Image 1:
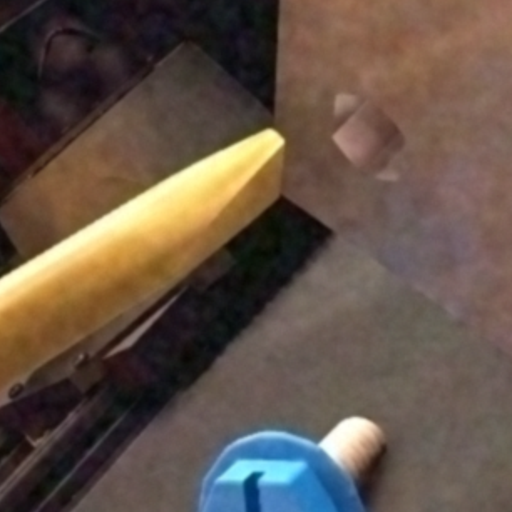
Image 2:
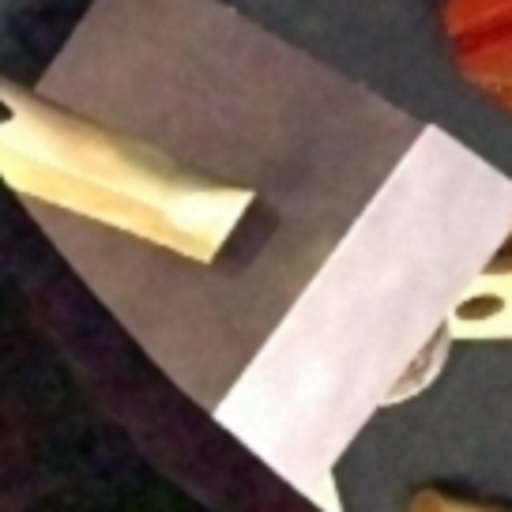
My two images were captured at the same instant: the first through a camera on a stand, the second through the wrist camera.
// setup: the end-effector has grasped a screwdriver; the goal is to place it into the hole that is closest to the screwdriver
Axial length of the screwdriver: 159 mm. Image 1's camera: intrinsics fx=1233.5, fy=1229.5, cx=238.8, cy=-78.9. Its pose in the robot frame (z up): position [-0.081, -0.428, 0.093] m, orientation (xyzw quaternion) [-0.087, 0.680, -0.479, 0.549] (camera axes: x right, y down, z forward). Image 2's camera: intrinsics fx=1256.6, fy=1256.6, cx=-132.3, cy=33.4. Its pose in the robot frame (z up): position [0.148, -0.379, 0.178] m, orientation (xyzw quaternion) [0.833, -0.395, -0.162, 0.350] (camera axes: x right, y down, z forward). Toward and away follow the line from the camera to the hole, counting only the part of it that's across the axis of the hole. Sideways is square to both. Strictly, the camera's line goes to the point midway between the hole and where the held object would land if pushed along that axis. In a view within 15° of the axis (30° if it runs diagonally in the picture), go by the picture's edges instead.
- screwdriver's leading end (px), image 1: [277, 161]
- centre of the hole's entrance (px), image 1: [367, 138]
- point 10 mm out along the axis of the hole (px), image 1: [323, 184]
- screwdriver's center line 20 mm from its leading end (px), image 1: [156, 236]
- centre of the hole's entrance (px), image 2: [237, 231]
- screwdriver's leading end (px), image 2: [225, 222]
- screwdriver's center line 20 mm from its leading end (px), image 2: [140, 187]
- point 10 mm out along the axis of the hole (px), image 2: [193, 205]
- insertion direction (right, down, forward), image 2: [0.77, 0.44, 0.46]
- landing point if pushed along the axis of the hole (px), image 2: [272, 250]
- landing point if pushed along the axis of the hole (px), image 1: [323, 114]
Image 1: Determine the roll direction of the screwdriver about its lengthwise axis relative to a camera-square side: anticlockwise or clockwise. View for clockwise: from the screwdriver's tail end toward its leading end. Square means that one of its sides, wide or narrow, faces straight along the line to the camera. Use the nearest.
anticlockwise
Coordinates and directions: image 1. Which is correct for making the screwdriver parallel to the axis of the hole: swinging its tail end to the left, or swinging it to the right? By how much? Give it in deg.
right, 12°
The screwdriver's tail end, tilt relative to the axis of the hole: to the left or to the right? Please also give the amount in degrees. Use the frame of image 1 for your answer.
left, 12°
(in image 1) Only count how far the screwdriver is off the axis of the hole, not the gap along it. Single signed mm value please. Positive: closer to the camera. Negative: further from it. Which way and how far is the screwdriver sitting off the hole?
-3.8
